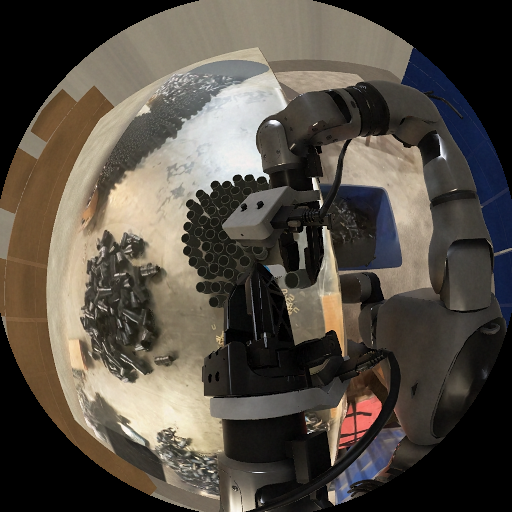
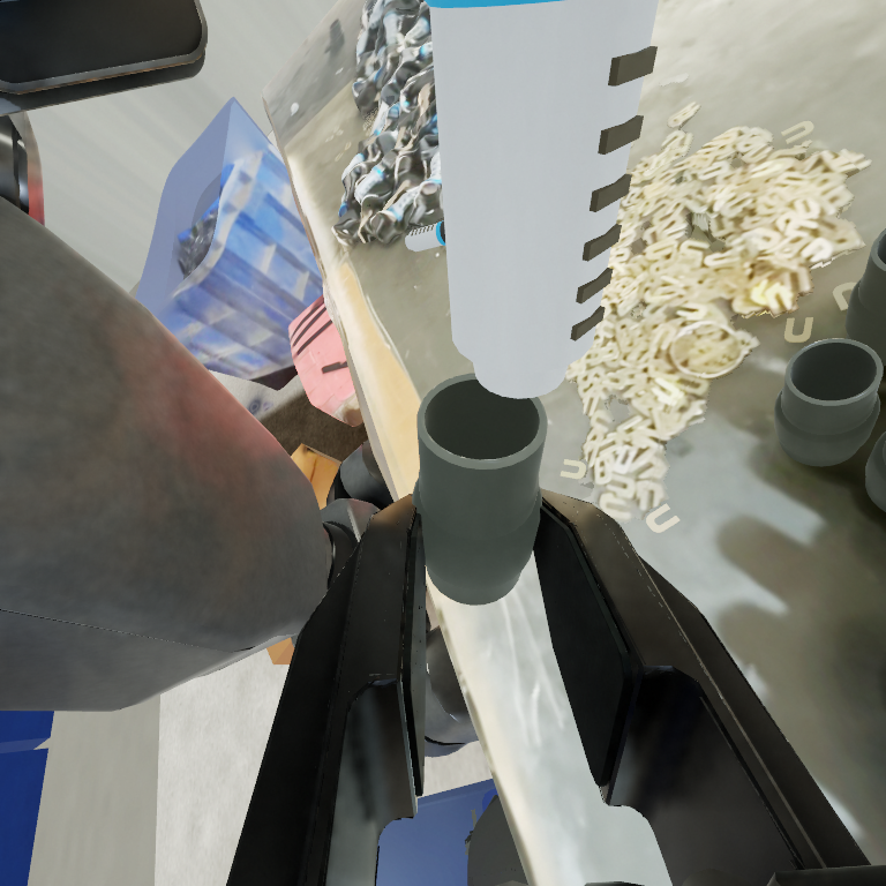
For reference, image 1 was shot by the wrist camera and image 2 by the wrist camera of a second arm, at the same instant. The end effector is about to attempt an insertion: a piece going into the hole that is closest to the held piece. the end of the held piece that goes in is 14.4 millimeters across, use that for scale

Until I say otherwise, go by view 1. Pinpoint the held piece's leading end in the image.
(281, 270)
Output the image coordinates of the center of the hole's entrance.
(291, 280)
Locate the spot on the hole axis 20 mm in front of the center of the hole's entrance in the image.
(281, 282)
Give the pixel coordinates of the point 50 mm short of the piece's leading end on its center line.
(250, 275)
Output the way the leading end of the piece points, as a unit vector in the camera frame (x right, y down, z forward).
[0.66, -0.02, 0.75]
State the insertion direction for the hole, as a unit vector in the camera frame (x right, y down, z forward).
[0.69, 0.02, 0.73]
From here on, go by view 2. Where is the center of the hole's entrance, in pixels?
(482, 414)
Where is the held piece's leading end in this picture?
(519, 369)
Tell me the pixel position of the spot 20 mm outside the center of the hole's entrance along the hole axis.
(486, 301)
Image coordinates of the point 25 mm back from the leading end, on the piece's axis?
(535, 90)
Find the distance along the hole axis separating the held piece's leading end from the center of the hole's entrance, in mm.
19 mm
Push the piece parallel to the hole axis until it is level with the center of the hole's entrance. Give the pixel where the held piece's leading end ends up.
(507, 473)
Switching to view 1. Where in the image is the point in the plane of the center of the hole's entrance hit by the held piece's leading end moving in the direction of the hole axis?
(290, 269)
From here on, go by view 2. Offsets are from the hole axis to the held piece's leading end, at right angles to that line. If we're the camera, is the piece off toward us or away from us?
toward us
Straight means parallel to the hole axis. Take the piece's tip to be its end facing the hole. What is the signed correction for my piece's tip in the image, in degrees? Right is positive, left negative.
-3°
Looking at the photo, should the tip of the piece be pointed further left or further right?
It should be pointed further left.
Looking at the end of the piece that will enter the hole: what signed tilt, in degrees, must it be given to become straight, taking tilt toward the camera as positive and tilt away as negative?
-2°
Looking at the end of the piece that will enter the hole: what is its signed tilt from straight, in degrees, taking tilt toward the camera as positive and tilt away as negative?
2°
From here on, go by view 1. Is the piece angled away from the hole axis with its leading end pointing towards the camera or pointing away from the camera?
Away
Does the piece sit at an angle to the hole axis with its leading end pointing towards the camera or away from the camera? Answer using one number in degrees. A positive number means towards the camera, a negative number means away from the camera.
-2
